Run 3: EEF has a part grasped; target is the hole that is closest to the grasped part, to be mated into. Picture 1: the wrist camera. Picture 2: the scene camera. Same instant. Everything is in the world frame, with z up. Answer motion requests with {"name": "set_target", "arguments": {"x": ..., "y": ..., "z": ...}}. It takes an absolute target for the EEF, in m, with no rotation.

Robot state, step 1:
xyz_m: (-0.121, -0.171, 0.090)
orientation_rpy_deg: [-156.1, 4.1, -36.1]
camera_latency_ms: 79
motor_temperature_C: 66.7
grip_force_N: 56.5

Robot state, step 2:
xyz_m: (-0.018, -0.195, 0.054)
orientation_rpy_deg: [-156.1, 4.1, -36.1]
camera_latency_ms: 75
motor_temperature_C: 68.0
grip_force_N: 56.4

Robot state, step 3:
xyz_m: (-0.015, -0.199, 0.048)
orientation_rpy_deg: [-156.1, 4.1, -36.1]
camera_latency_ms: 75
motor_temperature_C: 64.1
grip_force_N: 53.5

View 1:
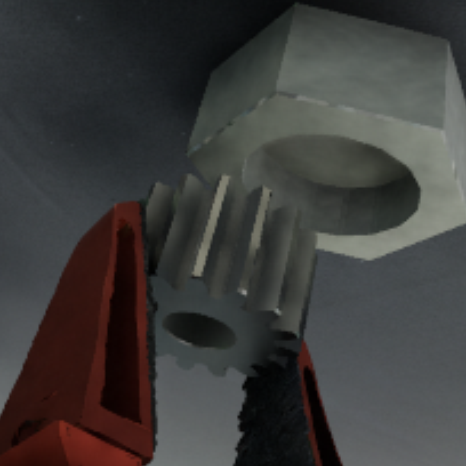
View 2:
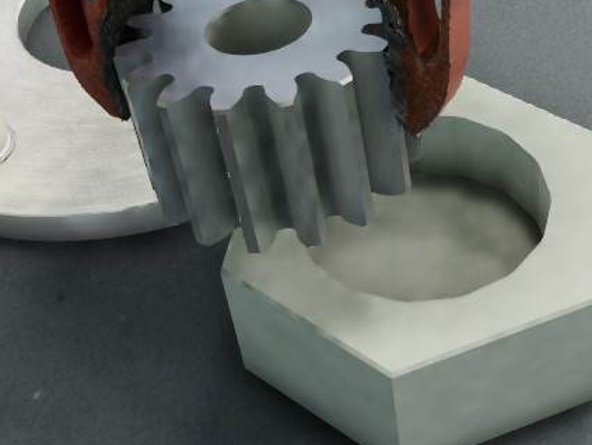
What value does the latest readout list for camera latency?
75 ms

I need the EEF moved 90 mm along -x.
{"name": "set_target", "arguments": {"x": -0.105, "y": -0.199, "z": 0.048}}
